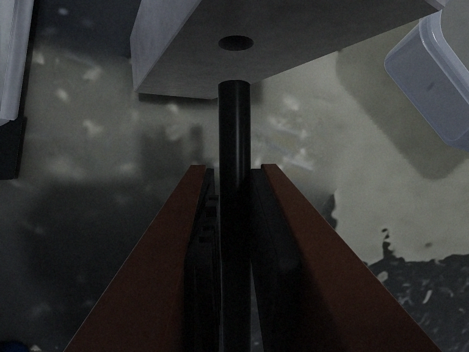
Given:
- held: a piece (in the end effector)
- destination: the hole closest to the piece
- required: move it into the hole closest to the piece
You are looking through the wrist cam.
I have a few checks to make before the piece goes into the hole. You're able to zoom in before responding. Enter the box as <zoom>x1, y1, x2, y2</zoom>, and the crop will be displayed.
<zoom>100, 0, 370, 270</zoom>
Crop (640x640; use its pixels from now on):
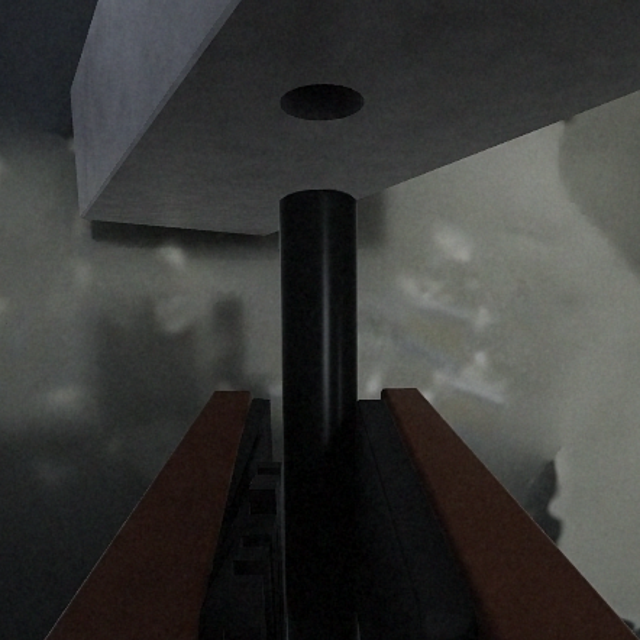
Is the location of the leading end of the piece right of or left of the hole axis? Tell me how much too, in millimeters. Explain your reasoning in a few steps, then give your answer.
Leading end at [317, 198], hole at [321, 103]
Gap along the axis ≈ 12.4 mm
Pushed straight in, it lands at [316, 81]
Its miss has a component of 5.3 px left
Scale that way ≈ 8.61 px/mm
Offset = 5.3 / 8.61 = 0.6 mm
Answer: Left, 0.6 mm
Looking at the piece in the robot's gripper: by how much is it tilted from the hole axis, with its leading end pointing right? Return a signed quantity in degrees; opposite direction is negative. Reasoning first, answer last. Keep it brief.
Leading end at [317, 198]
50 mm back along its center line: [322, 614]
If it were straight, that would be at [323, 608]
The difference has a component of 1.2 px left
At about 7.89 px/mm, that's 1.2 / 7.89 = 0.2 mm
Its rear end leans asin(0.2 / 50) = 0° that way
Answer: 0
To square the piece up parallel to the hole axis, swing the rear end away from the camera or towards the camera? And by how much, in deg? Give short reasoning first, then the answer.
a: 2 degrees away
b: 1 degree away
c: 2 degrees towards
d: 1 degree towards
Leading end at [317, 198]
50 mm back along its center line: [322, 614]
If it were straight, that would be at [323, 608]
The difference has a component of 5.5 px towards the camera
At about 4.0 px/mm, that's 5.5 / 4.0 = 1.4 mm
Its rear end leans asin(1.4 / 50) = 2° that way, so its leading end points away from the camera
Answer: a
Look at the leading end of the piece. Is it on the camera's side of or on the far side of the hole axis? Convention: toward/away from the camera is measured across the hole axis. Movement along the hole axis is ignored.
Camera's side
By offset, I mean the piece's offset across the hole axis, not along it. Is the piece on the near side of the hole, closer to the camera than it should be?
Yes
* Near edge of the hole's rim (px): [321, 83]
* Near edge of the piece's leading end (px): [317, 186]
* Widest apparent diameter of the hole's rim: 85 px
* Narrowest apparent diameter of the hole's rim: 36 px
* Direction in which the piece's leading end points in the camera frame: [-0.01, -0.99, -0.12]
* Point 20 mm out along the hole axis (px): [323, 272]
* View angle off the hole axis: 68 degrees
